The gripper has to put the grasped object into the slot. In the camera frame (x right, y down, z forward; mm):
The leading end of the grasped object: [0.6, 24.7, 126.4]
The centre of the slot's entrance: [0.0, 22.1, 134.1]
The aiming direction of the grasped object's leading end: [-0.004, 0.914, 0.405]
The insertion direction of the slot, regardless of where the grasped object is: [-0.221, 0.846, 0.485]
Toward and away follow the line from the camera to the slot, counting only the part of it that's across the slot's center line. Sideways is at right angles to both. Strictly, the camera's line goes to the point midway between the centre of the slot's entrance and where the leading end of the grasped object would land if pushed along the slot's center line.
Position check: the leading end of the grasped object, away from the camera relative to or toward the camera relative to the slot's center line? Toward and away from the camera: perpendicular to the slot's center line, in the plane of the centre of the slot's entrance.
toward
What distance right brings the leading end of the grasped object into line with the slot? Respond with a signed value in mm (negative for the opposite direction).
-1.8
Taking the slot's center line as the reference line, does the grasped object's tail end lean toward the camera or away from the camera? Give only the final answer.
away
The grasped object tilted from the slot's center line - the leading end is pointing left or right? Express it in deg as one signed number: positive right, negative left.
13
